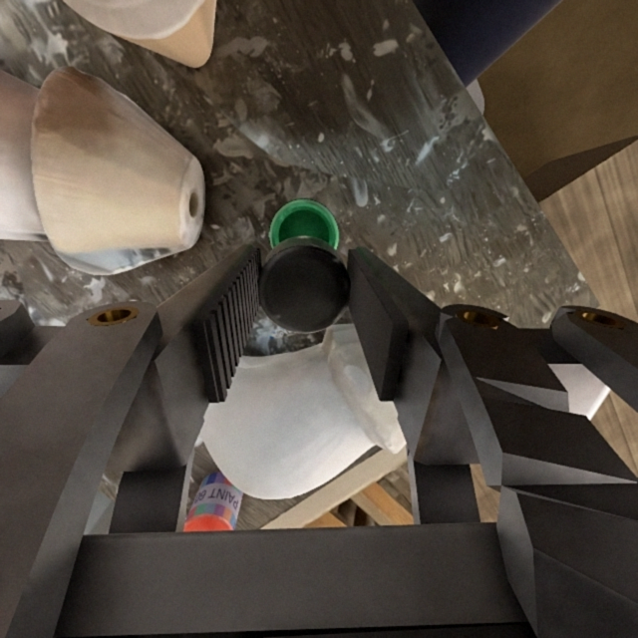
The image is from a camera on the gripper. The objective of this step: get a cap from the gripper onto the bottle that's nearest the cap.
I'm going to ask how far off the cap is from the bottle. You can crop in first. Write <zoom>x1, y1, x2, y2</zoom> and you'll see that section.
<zoom>160, 110, 420, 370</zoom>
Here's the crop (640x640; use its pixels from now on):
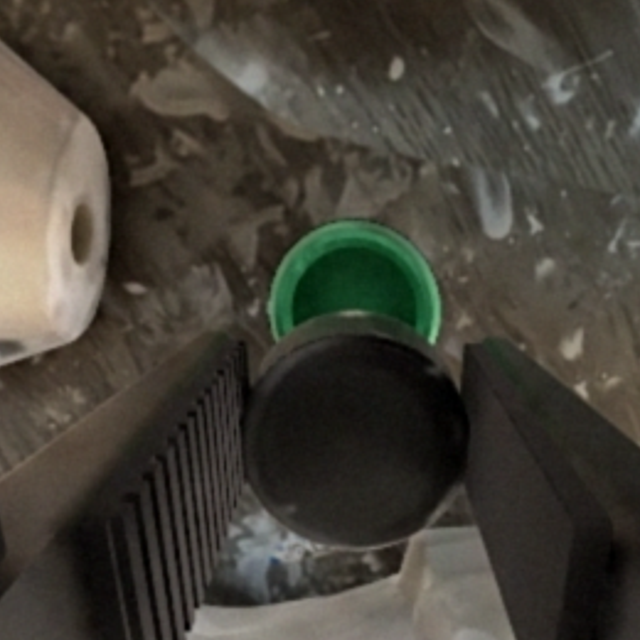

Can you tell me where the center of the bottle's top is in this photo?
(353, 314)

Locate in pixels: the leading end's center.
(355, 415)

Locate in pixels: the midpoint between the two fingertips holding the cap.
(356, 402)

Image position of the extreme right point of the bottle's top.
(433, 314)

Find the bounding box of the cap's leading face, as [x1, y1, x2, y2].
[250, 309, 457, 507]

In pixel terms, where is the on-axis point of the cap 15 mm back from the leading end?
(356, 447)

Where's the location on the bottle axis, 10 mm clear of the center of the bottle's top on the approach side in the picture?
(353, 315)

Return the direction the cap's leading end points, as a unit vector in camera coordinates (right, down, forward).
[-0.06, -0.46, 0.88]

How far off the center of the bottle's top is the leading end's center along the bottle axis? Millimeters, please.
Hard to tell from nearly end-on: roughly 4 to 17 mm. A look from the side would settle it.

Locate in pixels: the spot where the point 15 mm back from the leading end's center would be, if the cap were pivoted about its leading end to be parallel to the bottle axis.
(354, 430)

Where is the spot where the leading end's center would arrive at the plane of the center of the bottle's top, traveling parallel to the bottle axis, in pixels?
(355, 408)

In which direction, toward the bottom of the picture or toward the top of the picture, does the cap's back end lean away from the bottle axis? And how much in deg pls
down, 10 degrees

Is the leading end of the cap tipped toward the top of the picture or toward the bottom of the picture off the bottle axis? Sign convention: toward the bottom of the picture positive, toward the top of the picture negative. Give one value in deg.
-10

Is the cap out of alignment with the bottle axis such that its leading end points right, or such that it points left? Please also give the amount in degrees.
left, 1 degree

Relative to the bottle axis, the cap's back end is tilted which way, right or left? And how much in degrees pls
right, 1 degree

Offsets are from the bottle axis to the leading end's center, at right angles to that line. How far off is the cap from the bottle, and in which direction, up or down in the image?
16.6 mm down
